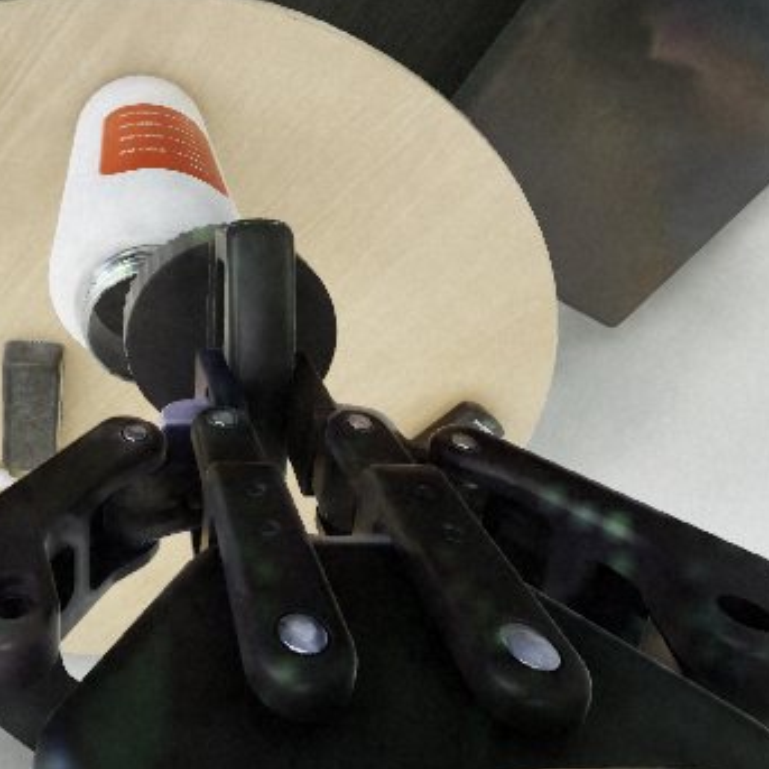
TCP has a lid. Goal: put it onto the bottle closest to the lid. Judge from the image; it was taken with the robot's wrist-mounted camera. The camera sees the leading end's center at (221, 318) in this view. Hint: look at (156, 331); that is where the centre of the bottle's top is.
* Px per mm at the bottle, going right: 2.6
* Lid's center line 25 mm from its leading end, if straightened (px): (232, 363)
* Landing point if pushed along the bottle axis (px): (214, 291)

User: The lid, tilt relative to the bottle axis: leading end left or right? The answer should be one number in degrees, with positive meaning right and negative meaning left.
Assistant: -2

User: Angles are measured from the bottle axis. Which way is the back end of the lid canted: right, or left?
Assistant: It's canted right.

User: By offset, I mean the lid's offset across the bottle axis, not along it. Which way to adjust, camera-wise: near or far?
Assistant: Far.

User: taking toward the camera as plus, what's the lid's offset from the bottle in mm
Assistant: +14.5 mm

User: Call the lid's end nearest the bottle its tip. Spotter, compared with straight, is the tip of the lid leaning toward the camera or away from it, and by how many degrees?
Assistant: Away from the camera, 14°

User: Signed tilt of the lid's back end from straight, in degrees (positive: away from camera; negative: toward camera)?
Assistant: -14°
